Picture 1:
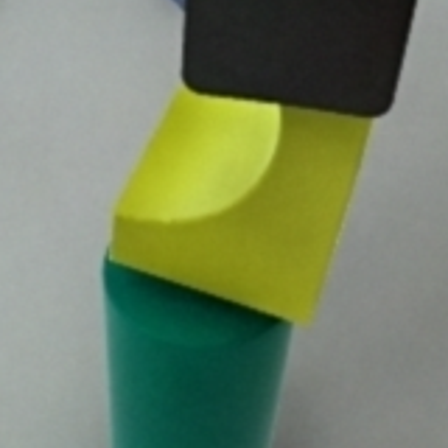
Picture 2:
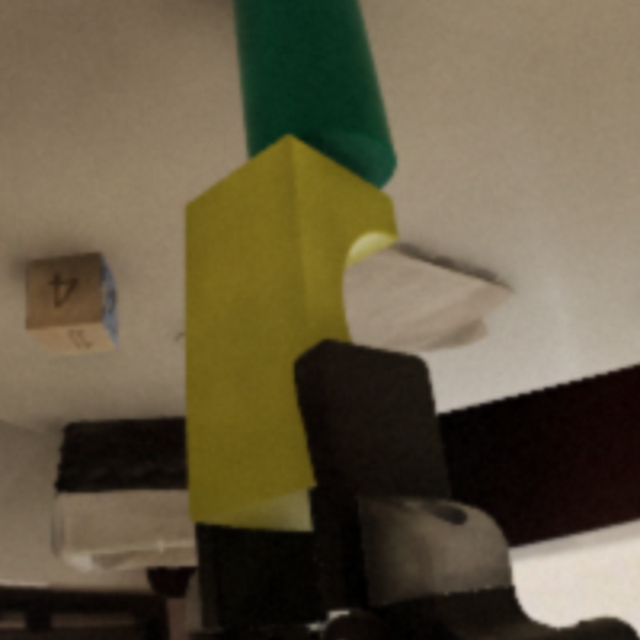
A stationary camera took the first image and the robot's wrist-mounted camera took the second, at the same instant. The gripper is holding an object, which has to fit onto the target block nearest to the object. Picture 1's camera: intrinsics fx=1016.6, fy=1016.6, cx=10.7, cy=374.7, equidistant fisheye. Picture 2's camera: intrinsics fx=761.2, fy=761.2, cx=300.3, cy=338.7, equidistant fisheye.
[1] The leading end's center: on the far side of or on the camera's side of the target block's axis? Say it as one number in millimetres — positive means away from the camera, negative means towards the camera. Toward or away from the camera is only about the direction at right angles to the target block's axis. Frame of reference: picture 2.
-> +1.9

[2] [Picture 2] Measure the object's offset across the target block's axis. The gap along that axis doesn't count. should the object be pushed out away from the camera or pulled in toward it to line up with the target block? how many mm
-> pulled in toward the camera, 1.9 mm

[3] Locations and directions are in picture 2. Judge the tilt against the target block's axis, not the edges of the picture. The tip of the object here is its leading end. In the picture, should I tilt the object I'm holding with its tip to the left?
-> Yes

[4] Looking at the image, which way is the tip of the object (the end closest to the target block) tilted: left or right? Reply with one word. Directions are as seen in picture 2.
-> right

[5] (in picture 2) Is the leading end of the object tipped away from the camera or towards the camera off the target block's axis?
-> away

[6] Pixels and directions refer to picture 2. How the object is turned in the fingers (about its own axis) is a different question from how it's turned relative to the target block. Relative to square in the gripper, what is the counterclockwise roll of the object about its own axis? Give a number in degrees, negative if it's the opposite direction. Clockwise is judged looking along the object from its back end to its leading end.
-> -12
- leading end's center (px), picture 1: (238, 222)
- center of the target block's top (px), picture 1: (201, 267)
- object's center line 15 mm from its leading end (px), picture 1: (252, 146)
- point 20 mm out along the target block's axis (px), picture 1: (206, 161)
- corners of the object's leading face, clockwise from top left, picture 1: (175, 132), (354, 188), (309, 329), (108, 262)
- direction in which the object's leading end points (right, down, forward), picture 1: [0.04, 0.56, 0.83]
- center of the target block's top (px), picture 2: (324, 175)
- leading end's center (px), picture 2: (288, 200)
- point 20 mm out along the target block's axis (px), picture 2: (339, 267)
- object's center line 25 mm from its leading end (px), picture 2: (298, 316)
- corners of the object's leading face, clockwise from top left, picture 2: (182, 207), (290, 132), (393, 196), (287, 255)
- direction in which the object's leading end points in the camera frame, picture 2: [-0.08, -0.91, 0.42]
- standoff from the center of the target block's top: 3.4 mm
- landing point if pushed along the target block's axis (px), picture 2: (286, 186)
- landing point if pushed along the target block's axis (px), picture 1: (236, 239)

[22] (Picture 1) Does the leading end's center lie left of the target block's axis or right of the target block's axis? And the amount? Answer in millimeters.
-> 4.8 mm right

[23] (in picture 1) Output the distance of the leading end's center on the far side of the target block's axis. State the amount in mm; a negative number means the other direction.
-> +6.0

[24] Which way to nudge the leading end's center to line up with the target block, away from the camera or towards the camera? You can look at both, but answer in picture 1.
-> towards
